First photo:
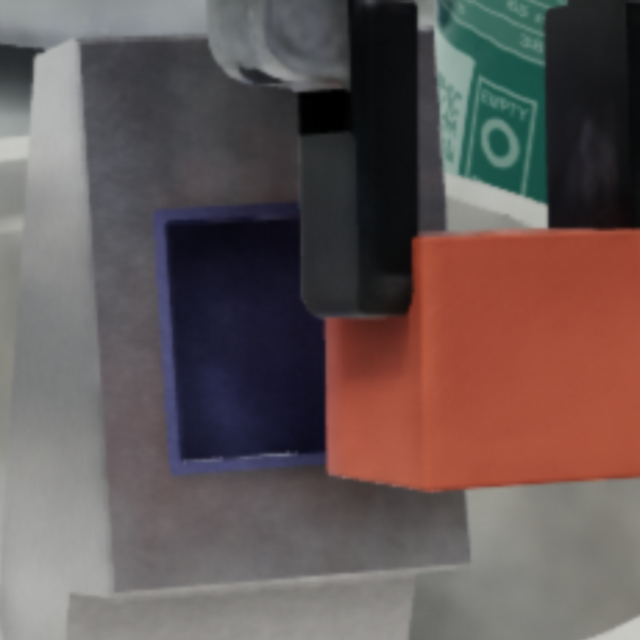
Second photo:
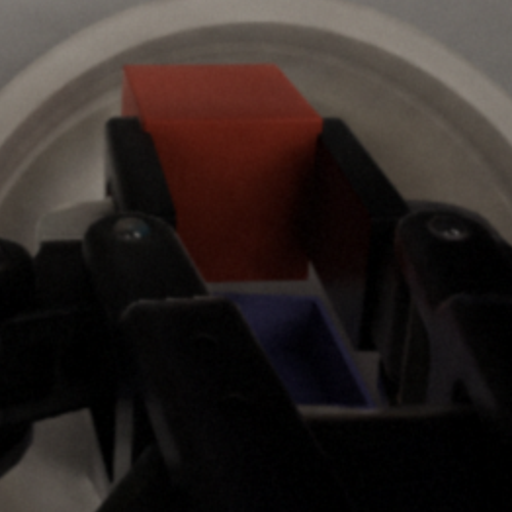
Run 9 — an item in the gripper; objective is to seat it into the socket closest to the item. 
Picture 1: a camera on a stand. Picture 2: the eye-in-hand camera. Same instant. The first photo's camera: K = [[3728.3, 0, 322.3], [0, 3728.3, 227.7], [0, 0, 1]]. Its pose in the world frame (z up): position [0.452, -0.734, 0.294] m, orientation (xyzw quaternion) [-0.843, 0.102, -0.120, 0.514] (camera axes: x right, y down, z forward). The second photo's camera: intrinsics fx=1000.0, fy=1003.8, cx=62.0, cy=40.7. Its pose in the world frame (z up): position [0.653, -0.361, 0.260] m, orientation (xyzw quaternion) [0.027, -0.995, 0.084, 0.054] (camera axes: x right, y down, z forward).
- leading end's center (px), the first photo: (434, 350)
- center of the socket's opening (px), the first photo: (286, 334)
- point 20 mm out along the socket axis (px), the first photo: (334, 328)
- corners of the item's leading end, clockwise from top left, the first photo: (322, 234), (539, 227), (542, 462), (326, 475)
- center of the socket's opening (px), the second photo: (261, 346)
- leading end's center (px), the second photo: (206, 242)
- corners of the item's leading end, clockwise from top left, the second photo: (117, 209), (265, 206), (309, 281), (137, 284)
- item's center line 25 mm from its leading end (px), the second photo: (213, 112)
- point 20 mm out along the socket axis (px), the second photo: (279, 255)
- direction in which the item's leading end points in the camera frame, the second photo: [-0.01, 0.96, 0.27]
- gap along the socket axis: 19.8 mm
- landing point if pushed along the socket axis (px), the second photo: (191, 332)
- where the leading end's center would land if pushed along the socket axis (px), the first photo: (383, 355)
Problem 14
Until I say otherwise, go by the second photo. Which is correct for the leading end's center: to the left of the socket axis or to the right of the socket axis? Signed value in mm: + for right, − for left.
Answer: -13.2
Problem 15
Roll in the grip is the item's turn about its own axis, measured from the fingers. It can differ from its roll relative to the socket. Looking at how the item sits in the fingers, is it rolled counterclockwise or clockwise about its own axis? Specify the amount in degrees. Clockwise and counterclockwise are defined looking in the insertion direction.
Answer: counterclockwise, 1°
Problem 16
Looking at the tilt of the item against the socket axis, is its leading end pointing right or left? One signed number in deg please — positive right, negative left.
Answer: 6
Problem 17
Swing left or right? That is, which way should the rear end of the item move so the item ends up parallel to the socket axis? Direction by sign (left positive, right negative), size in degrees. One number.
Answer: -6
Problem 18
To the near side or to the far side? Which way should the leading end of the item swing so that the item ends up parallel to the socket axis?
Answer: far side
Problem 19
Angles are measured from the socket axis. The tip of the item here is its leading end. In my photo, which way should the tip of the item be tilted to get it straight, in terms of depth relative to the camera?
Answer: Away from the camera
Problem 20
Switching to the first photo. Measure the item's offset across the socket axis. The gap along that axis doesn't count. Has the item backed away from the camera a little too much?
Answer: Yes
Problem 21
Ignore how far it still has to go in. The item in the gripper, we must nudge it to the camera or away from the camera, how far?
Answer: To the camera, 12.6 mm.
